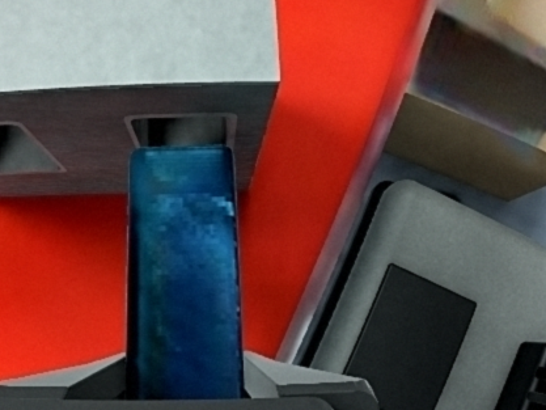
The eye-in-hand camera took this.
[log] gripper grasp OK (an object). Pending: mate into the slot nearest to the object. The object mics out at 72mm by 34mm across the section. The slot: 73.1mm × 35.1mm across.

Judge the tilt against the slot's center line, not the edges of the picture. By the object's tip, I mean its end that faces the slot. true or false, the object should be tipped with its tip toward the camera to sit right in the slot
true
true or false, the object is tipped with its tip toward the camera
false
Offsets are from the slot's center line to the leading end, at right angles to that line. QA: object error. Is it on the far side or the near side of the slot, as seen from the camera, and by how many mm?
Near side, 12.6 mm
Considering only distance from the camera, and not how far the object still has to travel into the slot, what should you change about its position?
Move it farther from the camera
